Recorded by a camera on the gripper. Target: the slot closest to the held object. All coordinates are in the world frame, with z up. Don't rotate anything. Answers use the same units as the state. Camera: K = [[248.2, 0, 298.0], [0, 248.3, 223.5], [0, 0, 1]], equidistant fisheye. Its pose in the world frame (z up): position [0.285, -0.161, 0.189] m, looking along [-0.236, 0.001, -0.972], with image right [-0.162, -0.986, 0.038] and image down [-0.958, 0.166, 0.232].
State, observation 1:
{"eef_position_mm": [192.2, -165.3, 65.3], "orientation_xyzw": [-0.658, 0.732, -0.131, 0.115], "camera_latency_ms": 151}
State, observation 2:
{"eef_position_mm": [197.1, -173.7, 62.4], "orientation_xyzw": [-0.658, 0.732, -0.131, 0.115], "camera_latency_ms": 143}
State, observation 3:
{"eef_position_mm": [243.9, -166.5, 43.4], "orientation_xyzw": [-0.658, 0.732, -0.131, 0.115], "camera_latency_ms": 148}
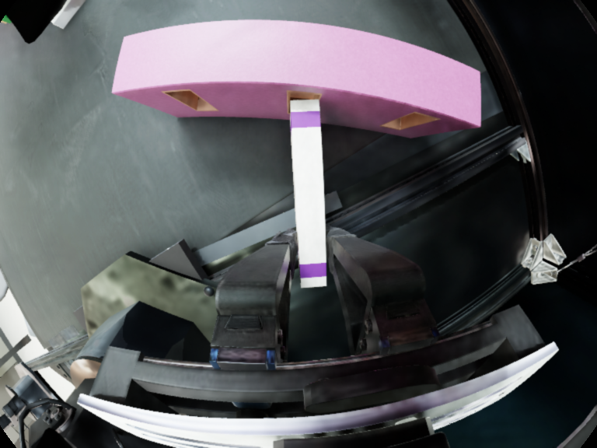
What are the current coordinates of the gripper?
[243.9, -166.5, 43.4]
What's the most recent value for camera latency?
148 ms
